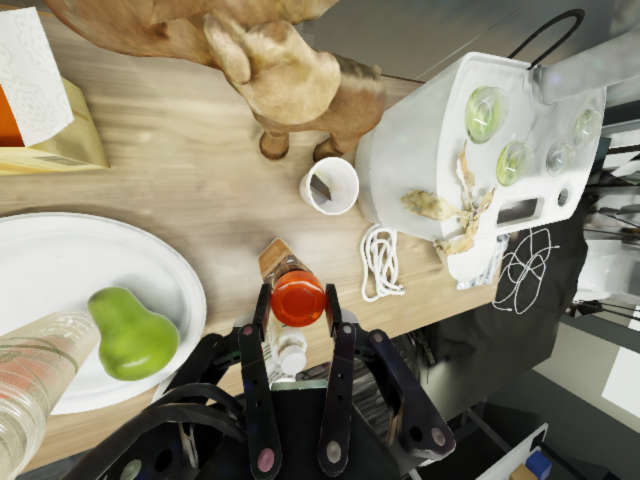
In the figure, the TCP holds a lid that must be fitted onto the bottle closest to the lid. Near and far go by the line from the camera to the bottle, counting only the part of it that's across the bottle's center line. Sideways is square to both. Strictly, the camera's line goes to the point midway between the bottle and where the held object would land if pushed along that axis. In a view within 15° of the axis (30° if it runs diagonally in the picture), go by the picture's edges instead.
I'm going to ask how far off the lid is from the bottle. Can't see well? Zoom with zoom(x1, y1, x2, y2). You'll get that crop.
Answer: zoom(260, 250, 360, 350)
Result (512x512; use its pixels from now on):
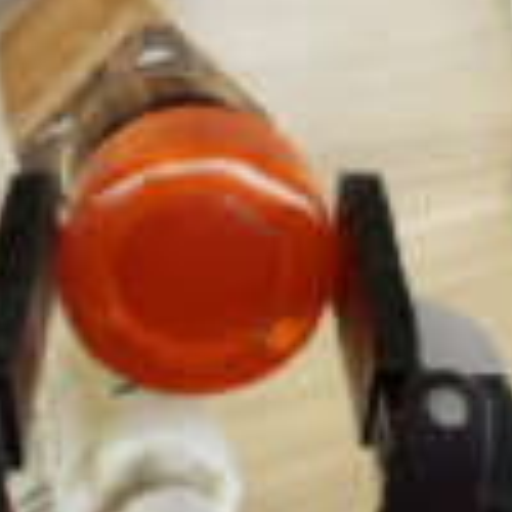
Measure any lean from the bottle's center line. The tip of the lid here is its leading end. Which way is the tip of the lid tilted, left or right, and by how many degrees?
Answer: Right, 12 degrees
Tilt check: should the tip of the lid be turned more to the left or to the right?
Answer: left
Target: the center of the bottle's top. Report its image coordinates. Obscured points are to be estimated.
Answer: (178, 191)
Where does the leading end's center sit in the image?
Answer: (197, 228)
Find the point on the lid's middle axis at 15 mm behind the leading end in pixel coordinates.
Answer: (199, 275)
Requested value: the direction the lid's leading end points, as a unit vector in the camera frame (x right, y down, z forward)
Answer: [-0.13, -0.21, 0.97]
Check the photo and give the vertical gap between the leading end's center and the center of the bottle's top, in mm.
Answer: 13 mm
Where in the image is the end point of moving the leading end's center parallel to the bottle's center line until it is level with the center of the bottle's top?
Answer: (179, 195)
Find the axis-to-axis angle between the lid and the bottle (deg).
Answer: 13°
